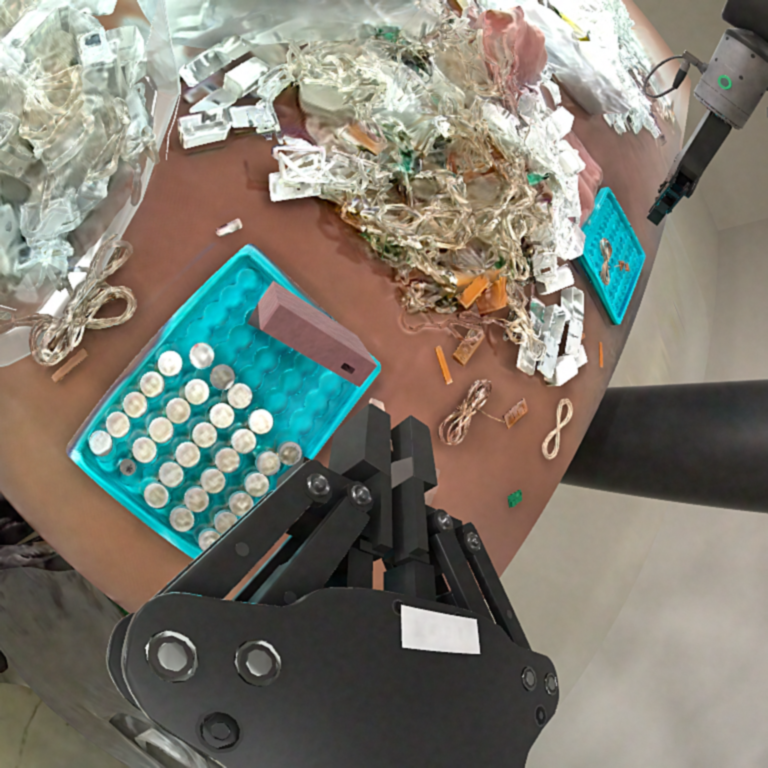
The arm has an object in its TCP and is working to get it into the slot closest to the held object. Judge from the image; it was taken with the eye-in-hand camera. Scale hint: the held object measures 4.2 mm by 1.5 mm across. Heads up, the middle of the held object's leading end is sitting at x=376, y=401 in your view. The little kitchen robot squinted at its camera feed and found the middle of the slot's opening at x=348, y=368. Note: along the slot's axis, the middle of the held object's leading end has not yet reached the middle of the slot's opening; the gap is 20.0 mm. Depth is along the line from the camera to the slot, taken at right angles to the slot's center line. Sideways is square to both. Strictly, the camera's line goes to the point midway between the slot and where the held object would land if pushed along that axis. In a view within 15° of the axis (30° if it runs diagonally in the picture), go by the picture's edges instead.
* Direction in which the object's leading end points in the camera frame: [-0.12, -0.53, 0.84]
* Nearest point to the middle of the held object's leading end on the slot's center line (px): x=364, y=399
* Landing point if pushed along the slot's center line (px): x=358, y=370
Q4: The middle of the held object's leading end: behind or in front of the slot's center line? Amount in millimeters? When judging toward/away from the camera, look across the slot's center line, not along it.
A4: 2.7 mm behind
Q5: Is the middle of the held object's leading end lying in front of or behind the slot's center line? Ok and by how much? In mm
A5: 2.7 mm behind
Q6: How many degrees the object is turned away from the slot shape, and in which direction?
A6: 12° counterclockwise
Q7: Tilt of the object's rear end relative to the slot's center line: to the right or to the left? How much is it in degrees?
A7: Hard to tell from this view: probably between 36° left and 1° right. A closer look or another angle would help.
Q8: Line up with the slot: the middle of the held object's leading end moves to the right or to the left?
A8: Left
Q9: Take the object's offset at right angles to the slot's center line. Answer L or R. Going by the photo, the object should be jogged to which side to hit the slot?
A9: L
